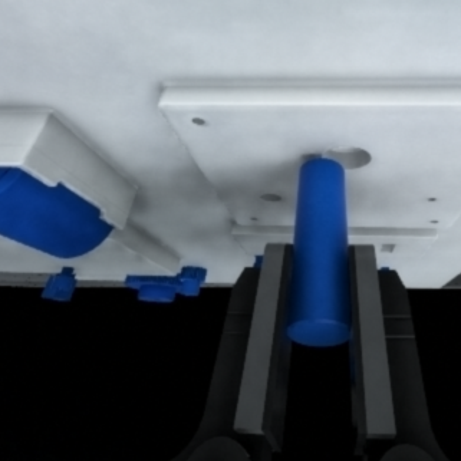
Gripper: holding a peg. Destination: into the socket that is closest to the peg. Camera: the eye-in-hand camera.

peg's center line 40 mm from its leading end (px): [320, 294]
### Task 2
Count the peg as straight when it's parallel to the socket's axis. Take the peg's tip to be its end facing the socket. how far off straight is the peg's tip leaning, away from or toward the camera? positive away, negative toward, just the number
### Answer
+15°
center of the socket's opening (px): [346, 159]
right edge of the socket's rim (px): [371, 159]
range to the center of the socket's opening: 12.8 cm
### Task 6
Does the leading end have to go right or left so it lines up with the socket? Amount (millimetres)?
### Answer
right, 8.5 mm
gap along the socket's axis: 5.5 mm
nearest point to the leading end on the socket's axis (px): [346, 173]
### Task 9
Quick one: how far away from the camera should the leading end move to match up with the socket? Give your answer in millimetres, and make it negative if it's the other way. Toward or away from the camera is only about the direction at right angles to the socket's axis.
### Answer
0.5
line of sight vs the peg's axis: 50°
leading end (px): [321, 172]
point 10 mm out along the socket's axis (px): [346, 186]
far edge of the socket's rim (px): [345, 169]
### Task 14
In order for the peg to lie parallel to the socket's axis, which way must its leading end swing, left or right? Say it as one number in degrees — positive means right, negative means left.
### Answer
1
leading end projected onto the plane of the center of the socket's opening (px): [322, 158]
